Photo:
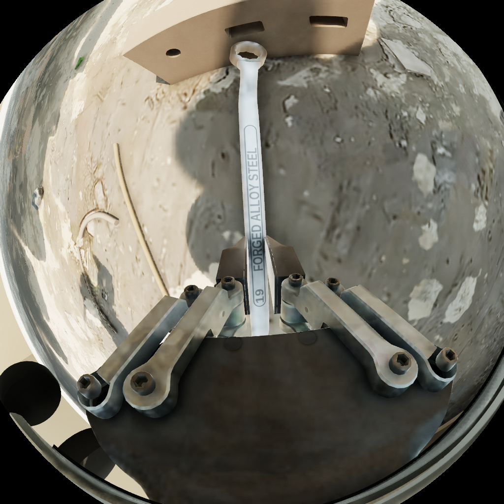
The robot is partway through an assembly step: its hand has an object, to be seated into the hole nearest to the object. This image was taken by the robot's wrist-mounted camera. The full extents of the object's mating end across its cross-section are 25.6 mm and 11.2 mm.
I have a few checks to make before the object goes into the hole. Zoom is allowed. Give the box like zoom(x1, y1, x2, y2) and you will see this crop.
zoom(200, 0, 350, 150)
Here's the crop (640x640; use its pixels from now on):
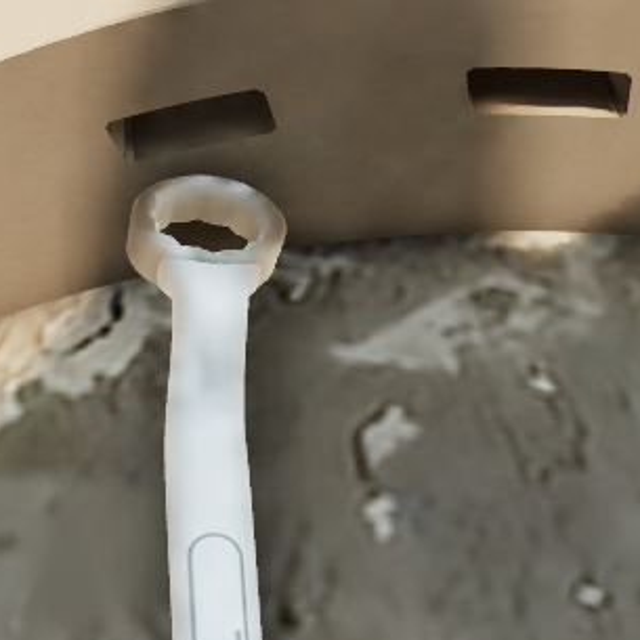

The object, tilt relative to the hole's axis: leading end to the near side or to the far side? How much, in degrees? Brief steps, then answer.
Leading end at [202, 192]
50 mm back along its center line: [215, 389]
If it were straight, that would be at [219, 401]
The difference has a component of 11.4 px to the near side
At about 3.05 px/mm, that's 11.4 / 3.05 = 3.7 mm
Its tail end leans asin(3.7 / 50) = 4° that way, so its leading end points to the far side
Answer: far side, 4°

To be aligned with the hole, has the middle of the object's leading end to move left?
yes

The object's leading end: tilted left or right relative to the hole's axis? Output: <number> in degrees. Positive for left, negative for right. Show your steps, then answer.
Leading end at [202, 192]
50 mm back along its center line: [215, 389]
If it were straight, that would be at [219, 401]
The difference has a component of 2.4 px left
At about 6.56 px/mm, that's 2.4 / 6.56 = 0.4 mm
Its tail end leans asin(0.4 / 50) = 0° that way
Answer: 0

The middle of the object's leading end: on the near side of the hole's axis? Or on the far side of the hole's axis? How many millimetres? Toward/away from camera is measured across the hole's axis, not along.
far side, 14.1 mm

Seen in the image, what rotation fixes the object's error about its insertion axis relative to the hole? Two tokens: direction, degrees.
anticlockwise 25

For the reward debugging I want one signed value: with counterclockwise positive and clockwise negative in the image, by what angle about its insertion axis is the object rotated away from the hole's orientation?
-25°

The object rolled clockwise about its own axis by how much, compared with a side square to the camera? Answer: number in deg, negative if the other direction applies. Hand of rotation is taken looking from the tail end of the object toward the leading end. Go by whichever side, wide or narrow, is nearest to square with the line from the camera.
12
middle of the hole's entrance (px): [191, 125]
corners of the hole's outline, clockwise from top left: [102, 123], [262, 87], [278, 132], [127, 164]
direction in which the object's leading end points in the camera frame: [-0.05, -0.98, -0.17]
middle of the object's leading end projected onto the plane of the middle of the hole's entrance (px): [200, 175]
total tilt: 4°
